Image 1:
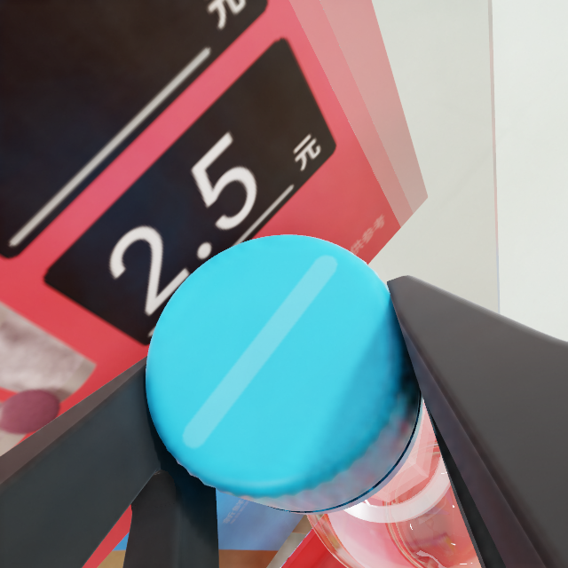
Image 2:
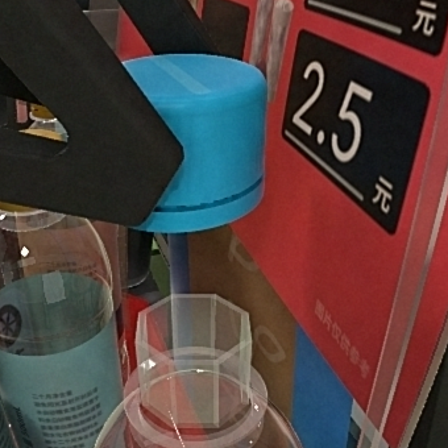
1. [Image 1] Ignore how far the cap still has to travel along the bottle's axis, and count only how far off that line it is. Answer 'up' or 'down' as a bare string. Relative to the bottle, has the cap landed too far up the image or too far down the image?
down
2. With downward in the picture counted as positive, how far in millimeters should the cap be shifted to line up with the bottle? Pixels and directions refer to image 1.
-3.0 mm
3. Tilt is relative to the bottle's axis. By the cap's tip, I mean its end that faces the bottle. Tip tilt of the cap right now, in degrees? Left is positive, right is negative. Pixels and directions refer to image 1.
+4°
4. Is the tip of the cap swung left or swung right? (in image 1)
It's swung left.
